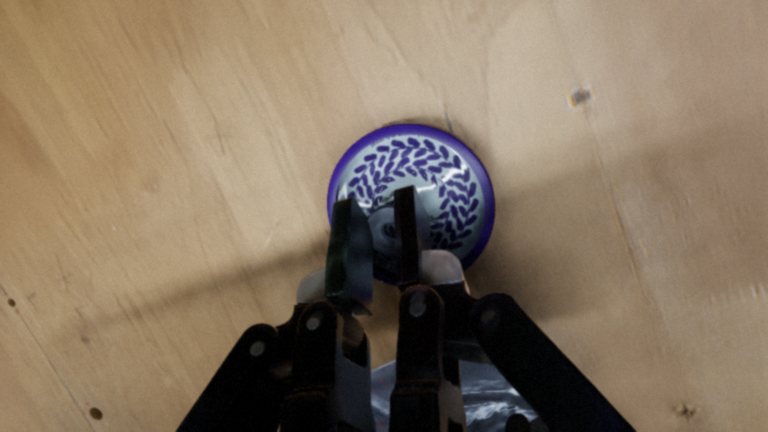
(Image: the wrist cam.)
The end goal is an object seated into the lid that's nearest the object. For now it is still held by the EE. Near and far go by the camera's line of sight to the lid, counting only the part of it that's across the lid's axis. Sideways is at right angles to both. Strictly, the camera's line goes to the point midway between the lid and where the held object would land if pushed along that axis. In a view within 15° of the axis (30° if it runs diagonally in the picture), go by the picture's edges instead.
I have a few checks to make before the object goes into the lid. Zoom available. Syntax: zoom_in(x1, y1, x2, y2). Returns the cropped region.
zoom_in(220, 40, 560, 380)
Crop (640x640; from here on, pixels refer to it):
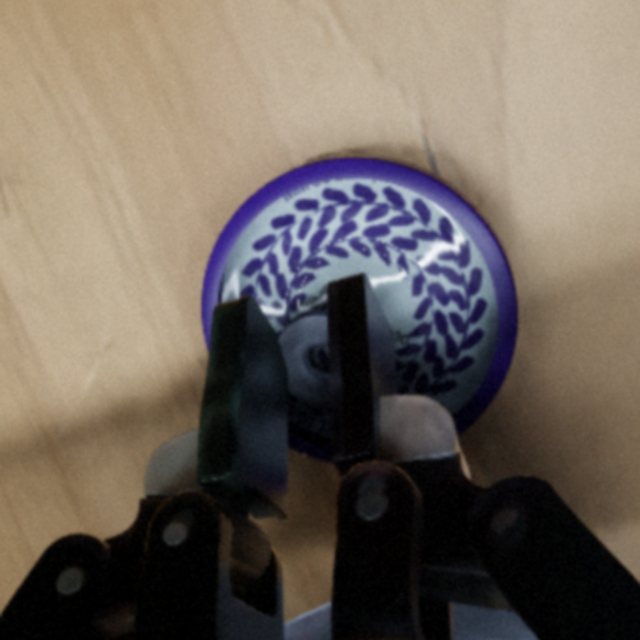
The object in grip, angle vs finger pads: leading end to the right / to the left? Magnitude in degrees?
Can't tell exactly from this view: somewhere between 21° left and 11° right. I'd look again from closer, or from another side.
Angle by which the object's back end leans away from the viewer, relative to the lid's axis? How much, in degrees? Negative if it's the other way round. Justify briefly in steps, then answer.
Leading end at [325, 357]
10 mm back along its center line: [315, 376]
If it were straight, that would be at [316, 373]
The difference has a component of 3.1 px away from the viewer
At about 4.85 px/mm, that's 3.1 / 4.85 = 0.6 mm
Its back end leans asin(0.6 / 10) = 3° that way, so its leading end points toward the viewer
Final answer: 3
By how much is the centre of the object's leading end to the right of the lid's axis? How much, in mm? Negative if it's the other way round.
-1.5
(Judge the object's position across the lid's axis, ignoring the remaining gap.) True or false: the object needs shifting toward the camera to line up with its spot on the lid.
True
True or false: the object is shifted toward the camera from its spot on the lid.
False
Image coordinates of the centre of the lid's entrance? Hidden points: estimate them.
[352, 321]
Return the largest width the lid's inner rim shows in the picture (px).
283
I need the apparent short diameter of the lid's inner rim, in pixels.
269
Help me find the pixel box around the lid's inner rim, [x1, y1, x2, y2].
[218, 178, 497, 451]
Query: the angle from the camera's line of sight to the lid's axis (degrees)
17
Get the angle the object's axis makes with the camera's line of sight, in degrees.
24
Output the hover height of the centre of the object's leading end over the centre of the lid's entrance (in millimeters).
4.4
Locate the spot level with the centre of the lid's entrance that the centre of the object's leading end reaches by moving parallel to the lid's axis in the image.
[328, 351]
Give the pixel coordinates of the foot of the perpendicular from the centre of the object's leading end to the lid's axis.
[350, 326]
